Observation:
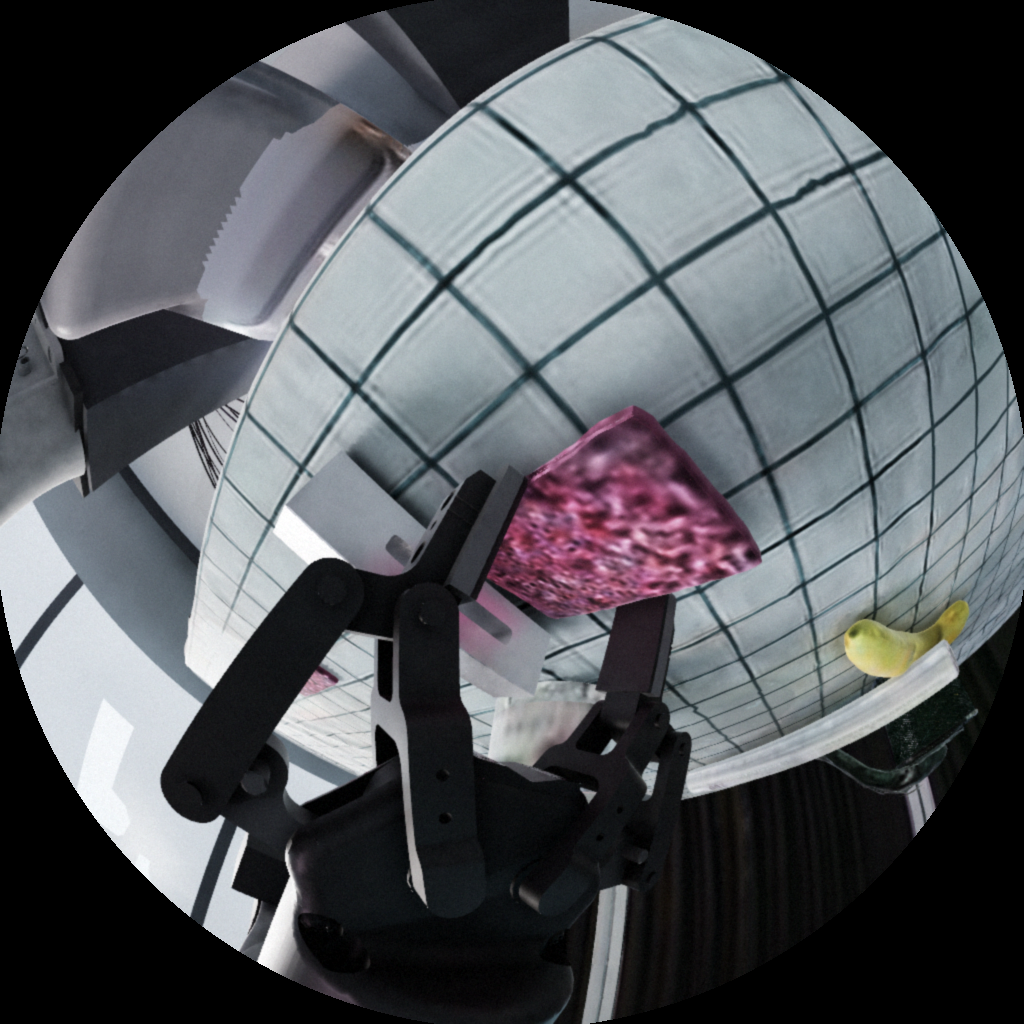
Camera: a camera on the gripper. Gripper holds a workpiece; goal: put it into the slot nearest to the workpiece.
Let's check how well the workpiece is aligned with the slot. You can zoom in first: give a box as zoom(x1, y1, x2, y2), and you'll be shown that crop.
zoom(230, 310, 750, 830)
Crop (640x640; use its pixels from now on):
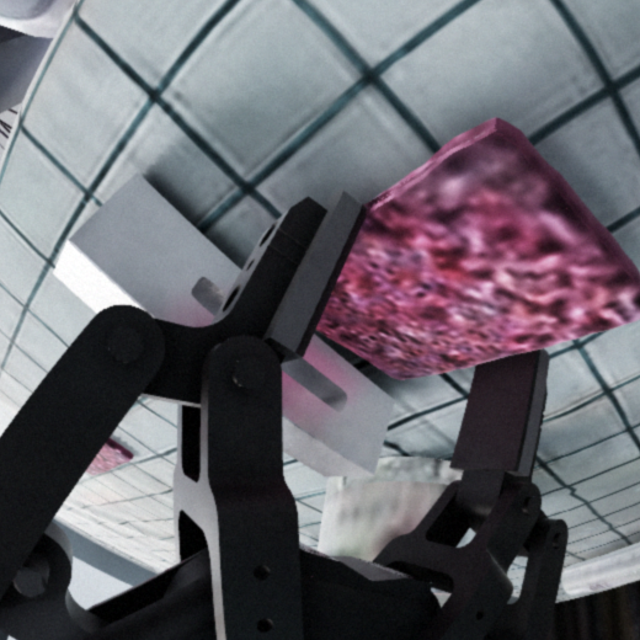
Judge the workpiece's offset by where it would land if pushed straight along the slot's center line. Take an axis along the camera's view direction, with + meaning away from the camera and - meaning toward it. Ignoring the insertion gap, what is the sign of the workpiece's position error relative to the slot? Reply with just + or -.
+
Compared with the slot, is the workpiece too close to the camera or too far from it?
Too far
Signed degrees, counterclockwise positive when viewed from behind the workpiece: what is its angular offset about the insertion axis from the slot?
+4
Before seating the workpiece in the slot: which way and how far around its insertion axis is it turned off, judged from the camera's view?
counterclockwise 4°
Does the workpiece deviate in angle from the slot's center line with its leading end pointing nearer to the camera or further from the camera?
Further
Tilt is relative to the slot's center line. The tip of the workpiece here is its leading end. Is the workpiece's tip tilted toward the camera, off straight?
No.
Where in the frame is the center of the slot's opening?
x=275, y=350
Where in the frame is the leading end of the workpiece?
x=334, y=336
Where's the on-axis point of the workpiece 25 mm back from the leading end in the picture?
x=380, y=319
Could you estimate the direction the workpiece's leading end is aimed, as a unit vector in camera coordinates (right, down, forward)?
[-0.55, 0.35, 0.76]
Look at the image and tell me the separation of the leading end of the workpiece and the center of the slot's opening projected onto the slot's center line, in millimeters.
4.9
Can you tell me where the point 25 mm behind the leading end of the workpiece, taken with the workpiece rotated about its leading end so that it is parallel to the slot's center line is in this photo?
x=391, y=316
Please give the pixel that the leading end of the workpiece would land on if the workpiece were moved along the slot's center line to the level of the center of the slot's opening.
x=324, y=339
